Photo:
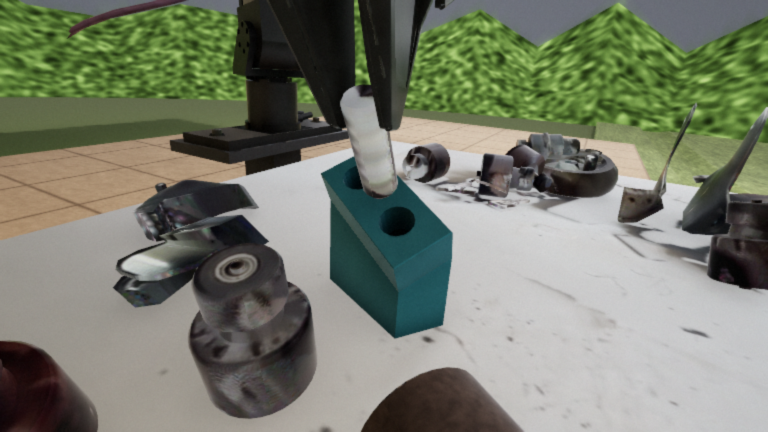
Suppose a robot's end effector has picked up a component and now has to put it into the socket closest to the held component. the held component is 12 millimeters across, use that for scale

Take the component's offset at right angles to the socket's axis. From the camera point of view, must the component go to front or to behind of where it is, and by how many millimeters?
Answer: To front, 1.7 mm

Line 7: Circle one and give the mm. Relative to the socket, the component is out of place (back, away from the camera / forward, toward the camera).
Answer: Back, away from the camera, 1.7 mm

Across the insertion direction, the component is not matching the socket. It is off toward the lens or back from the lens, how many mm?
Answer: Back from the lens, 1.7 mm.

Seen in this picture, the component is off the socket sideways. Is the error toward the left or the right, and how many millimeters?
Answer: Toward the left, 3.5 mm

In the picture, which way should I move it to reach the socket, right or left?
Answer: right

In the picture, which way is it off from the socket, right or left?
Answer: left
